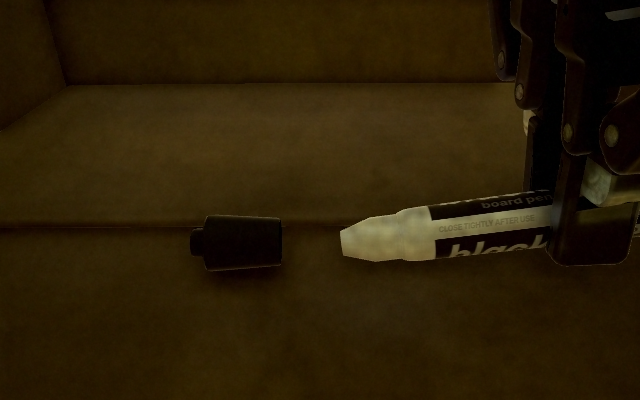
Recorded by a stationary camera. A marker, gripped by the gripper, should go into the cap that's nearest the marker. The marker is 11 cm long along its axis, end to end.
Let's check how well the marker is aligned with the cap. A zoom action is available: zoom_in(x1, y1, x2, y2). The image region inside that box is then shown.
zoom_in(220, 100, 520, 400)
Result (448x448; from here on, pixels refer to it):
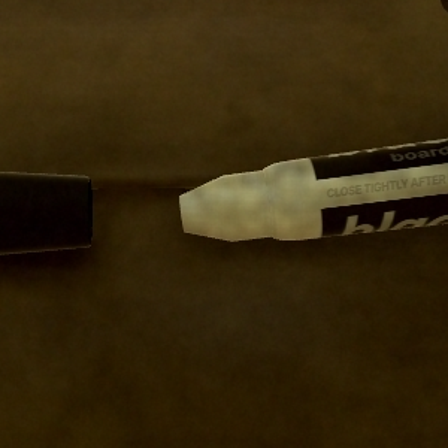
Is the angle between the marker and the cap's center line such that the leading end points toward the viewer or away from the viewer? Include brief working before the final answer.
If it were straight, the marker would be seen about 94° from end-on
It's seen about 86° from end-on
Its back end leans 94 - 86 = 8° toward the viewer, so its leading end points away from the viewer
=> away
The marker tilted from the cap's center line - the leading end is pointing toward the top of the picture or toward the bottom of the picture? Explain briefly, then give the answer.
Leading end at [182, 213]
50 mm back along its center line: [416, 184]
If it were straight, that would be at [408, 210]
The difference has a component of 25.1 px toward the top of the picture
At about 4.64 px/mm, that's 25.1 / 4.64 = 5.4 mm
Its back end leans asin(5.4 / 50) = 6° that way, so its leading end points toward the bottom of the picture
=> down
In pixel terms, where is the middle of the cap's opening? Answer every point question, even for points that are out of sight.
[89, 211]
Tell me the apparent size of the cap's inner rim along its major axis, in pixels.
68 px
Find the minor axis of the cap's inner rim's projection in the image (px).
5 px
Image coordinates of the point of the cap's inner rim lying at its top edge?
[88, 177]
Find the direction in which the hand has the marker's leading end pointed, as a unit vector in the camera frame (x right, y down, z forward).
[-0.99, 0.13, 0.10]
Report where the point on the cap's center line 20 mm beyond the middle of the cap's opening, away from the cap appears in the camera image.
[181, 210]
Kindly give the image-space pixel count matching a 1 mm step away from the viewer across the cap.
0.4
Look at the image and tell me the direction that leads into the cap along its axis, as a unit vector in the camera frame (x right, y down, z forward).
[-1.00, 0.01, -0.02]
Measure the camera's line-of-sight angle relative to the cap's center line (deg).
86 deg
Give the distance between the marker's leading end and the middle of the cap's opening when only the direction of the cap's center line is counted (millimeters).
20.2 mm
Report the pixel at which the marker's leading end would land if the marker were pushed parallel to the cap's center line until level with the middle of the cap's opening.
[89, 215]
